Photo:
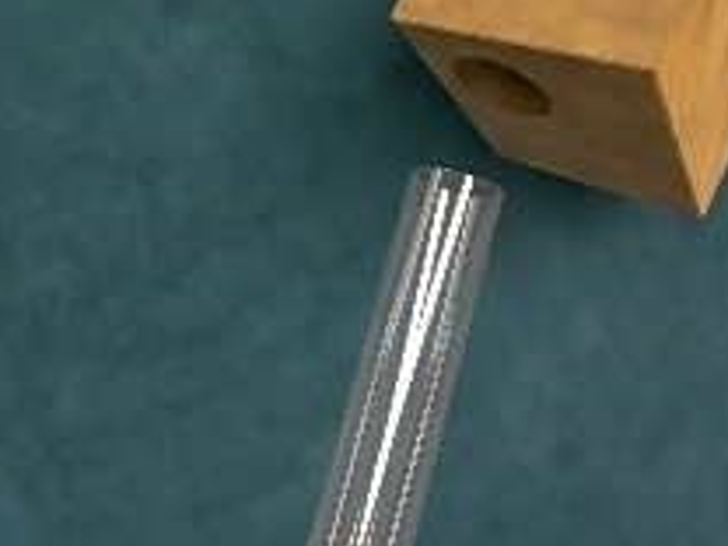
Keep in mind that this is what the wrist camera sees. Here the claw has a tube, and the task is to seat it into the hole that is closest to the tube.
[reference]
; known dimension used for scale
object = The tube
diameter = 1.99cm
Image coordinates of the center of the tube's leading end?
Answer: (457, 182)
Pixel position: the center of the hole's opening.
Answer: (501, 88)
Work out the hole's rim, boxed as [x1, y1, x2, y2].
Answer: [451, 56, 553, 117]
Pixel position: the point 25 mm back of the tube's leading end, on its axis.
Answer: (426, 298)
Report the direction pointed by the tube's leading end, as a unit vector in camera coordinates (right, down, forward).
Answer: [0.28, -0.94, 0.18]
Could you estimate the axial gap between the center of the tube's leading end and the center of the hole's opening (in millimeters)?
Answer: 22
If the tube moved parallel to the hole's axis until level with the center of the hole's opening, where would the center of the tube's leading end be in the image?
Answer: (503, 93)
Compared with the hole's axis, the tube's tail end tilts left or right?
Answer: Right
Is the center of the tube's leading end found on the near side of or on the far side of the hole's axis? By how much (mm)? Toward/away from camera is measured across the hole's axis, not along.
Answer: 2 mm to the far side
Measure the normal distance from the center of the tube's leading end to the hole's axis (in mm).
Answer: 3
